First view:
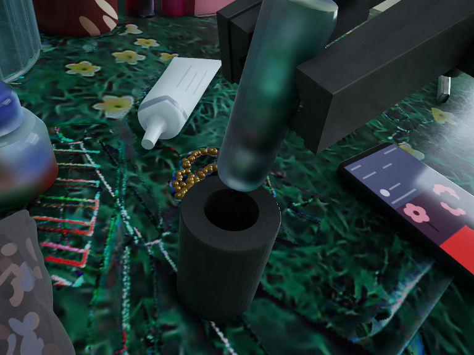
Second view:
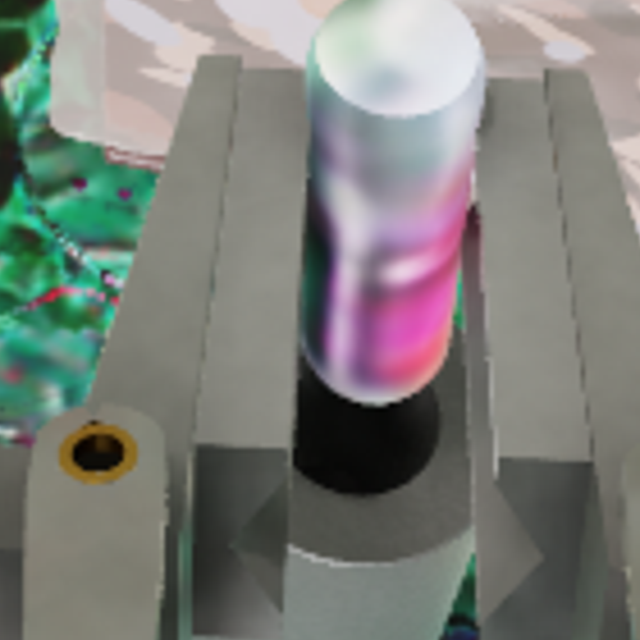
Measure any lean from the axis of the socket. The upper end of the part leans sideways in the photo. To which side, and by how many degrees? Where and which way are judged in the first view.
Right, 6°

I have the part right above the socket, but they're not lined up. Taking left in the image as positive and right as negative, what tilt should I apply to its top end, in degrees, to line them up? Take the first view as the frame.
6°

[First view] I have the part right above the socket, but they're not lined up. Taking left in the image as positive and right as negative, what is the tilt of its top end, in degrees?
-6°

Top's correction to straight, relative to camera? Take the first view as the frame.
2° away from the camera.

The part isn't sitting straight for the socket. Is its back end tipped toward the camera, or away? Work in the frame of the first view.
Toward

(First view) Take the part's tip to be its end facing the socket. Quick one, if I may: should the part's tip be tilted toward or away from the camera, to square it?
Toward
